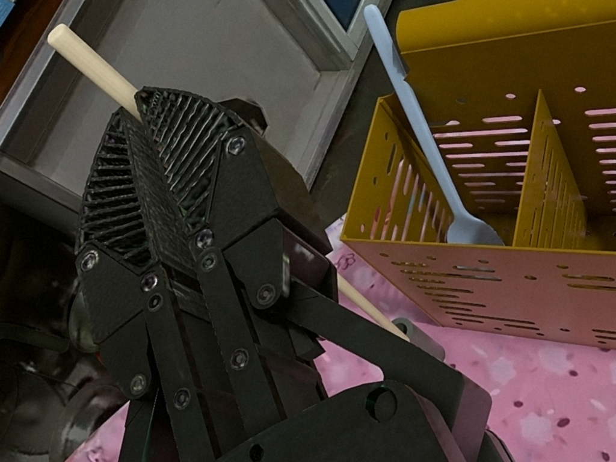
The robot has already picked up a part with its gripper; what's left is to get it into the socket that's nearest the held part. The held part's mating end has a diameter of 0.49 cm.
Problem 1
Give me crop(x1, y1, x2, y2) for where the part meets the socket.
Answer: crop(350, 310, 450, 410)
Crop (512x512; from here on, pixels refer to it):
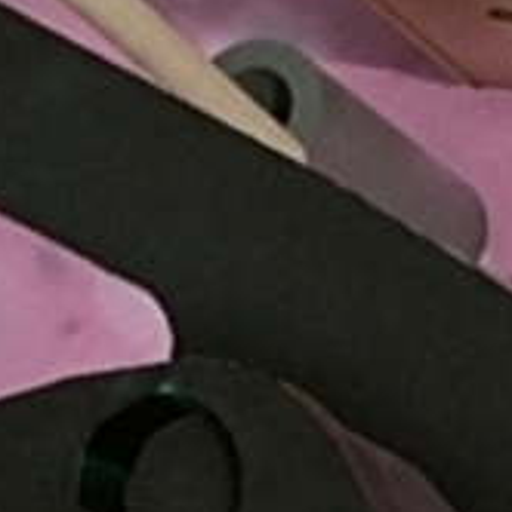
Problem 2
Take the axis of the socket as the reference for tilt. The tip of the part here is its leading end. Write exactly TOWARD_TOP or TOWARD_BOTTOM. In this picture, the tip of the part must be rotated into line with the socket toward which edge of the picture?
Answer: TOWARD_TOP
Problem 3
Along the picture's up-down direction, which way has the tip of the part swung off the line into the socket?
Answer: Downward
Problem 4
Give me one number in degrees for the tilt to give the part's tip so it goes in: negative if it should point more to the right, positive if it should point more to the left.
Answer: +2°
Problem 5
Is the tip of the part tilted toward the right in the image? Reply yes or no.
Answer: yes
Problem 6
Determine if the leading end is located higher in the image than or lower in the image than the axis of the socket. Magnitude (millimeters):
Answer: 7 mm lower
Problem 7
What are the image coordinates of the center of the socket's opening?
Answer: [253, 106]
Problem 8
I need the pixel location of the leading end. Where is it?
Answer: [290, 164]
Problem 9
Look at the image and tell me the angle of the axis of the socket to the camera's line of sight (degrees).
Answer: 29
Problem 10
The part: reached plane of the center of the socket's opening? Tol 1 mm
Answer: Yes
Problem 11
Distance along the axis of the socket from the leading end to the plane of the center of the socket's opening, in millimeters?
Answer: 0 mm
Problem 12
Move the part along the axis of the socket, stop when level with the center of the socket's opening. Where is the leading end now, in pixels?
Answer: [292, 165]
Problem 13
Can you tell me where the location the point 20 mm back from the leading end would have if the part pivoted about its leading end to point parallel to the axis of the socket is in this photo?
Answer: [210, 108]
